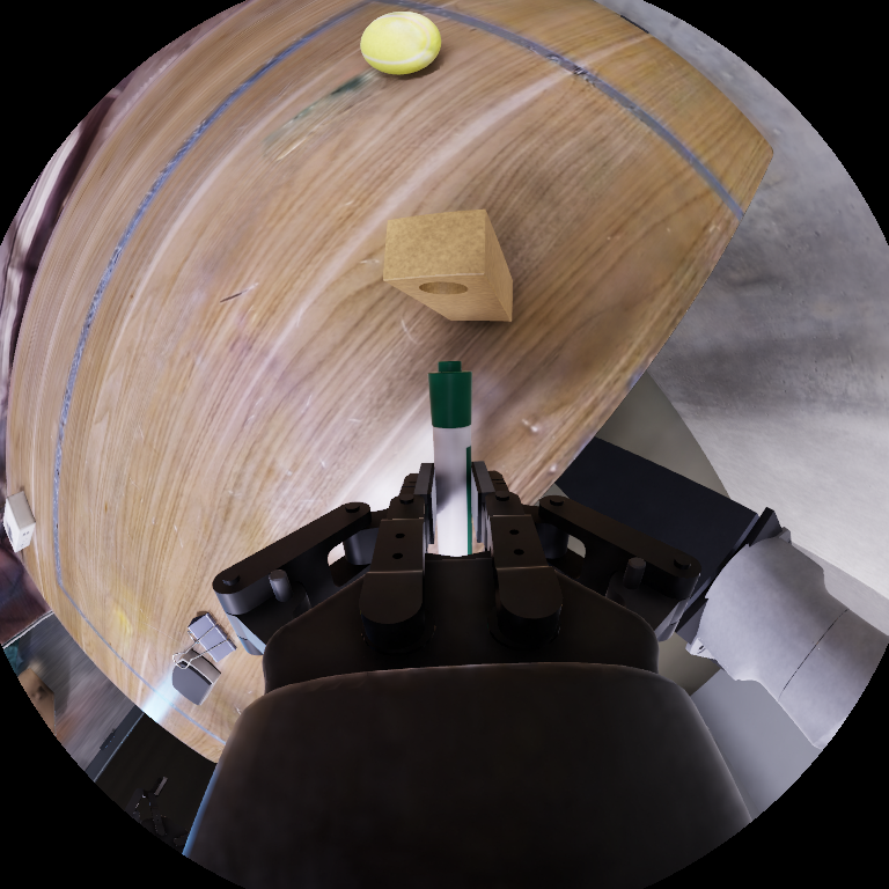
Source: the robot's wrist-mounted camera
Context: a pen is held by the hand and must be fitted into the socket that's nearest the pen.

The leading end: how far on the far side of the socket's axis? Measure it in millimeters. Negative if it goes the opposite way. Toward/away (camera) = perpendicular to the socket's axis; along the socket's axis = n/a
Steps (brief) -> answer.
Leading end at (449, 361), socket at (443, 288)
Gap along the axis ≈ 31.4 mm
Pushed straight in, it lands at (452, 288)
Its miss has a component of 0.1 px away from the camera
Scale that way ≈ 0.6 px/mm
Offset = 0.1 / 0.6 = 0.2 mm
Final answer: 0.2
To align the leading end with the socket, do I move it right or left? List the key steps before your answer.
Leading end at (449, 361), socket at (443, 288)
Gap along the axis ≈ 31.4 mm
Pushed straight in, it lands at (452, 288)
Its miss has a component of 8.7 px right
Scale that way ≈ 2.37 px/mm
Offset = 8.7 / 2.37 = 3.7 mm
Final answer: left
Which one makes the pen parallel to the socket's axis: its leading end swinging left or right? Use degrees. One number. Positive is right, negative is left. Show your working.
Leading end at (449, 361)
50 mm back along its center line: (453, 474)
If it were straight, that would be at (445, 476)
The difference has a component of 8.2 px right
At about 2.25 px/mm, that's 8.2 / 2.25 = 3.6 mm
Its rear end leans asin(3.6 / 50) = 4° that way, so its leading end points left
Final answer: 4
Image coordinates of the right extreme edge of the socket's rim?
(468, 289)
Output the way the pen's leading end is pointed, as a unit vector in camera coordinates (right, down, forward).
[-0.04, -0.97, -0.25]
